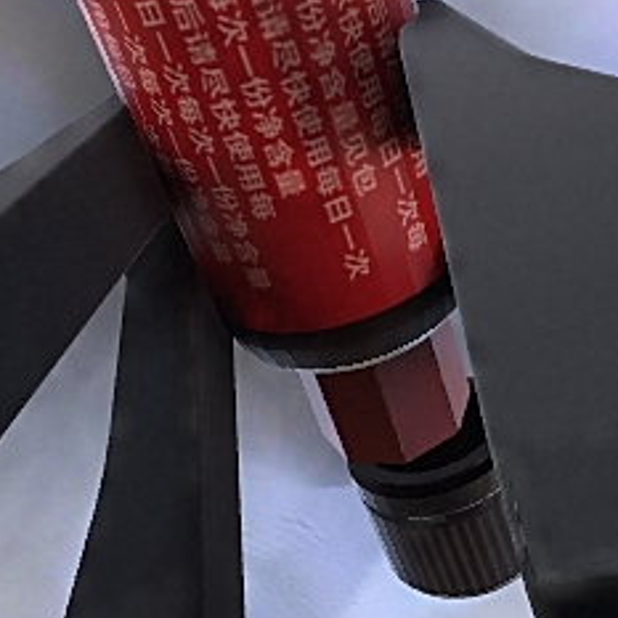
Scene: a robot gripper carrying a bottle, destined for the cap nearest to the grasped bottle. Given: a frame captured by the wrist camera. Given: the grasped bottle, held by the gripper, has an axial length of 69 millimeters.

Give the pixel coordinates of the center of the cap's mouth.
(430, 427)
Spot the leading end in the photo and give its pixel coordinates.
(396, 411)
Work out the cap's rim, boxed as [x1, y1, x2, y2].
[364, 385, 497, 474]
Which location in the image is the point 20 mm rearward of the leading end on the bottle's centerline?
(338, 248)
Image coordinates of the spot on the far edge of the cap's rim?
(416, 392)
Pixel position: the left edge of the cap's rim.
(364, 452)
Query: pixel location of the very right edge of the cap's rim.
(496, 403)
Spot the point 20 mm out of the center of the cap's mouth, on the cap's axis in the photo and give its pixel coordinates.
(372, 271)
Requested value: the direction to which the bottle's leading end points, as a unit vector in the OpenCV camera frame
[0.30, 0.81, 0.51]
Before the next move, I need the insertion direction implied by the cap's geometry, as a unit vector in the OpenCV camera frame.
[0.33, 0.84, 0.42]
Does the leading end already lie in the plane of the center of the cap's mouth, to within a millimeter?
No
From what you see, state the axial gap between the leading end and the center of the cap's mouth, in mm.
8
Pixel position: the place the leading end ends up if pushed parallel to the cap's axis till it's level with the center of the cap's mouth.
(418, 470)
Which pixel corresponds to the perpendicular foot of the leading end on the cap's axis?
(409, 370)
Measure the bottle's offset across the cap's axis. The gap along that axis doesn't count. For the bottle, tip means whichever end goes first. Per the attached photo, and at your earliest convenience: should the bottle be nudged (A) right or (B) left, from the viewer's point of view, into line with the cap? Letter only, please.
A
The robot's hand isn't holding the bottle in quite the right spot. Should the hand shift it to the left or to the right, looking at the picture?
It should shift it to the right.
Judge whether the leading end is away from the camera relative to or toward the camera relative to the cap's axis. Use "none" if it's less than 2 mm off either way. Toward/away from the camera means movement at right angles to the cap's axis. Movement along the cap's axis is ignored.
Toward
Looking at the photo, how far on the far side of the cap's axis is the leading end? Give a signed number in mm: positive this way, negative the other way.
-6
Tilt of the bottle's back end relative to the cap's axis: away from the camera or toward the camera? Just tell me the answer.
Toward
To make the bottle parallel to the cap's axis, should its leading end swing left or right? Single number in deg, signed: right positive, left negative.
1
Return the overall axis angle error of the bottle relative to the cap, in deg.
6
